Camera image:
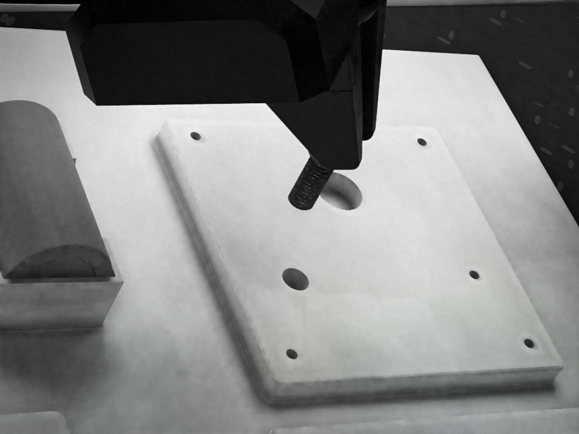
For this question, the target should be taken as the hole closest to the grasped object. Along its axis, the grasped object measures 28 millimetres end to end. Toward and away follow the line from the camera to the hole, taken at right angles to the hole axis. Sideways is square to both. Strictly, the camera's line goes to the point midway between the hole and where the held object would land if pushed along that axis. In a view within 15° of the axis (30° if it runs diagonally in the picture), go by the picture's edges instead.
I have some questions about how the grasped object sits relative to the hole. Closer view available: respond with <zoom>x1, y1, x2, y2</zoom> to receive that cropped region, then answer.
<zoom>170, 140, 350, 320</zoom>
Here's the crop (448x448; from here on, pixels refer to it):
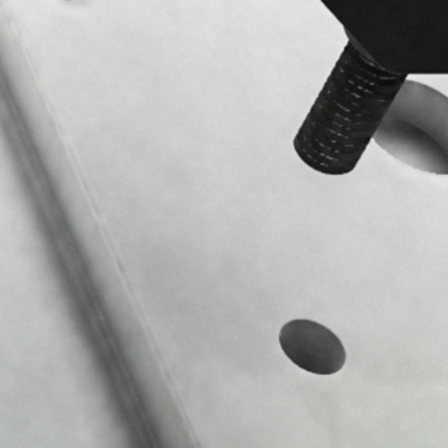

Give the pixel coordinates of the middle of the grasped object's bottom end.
[324, 152]

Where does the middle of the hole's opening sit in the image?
[312, 346]

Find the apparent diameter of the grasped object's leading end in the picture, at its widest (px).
67 px

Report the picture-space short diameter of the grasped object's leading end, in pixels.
42 px

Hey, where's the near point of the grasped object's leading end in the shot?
[313, 171]

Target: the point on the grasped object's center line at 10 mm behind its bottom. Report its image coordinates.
[356, 96]

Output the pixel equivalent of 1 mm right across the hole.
8.0

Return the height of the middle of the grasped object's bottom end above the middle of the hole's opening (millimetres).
31 mm

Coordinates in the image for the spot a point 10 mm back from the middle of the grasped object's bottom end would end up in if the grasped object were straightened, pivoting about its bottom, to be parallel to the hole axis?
[357, 96]

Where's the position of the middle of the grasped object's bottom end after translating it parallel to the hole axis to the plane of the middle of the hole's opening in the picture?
[226, 321]

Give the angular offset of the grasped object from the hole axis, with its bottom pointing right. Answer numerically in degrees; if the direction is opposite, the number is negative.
+1

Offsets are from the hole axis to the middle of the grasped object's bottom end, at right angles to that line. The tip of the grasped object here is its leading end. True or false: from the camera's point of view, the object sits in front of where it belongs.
True

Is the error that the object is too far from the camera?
No
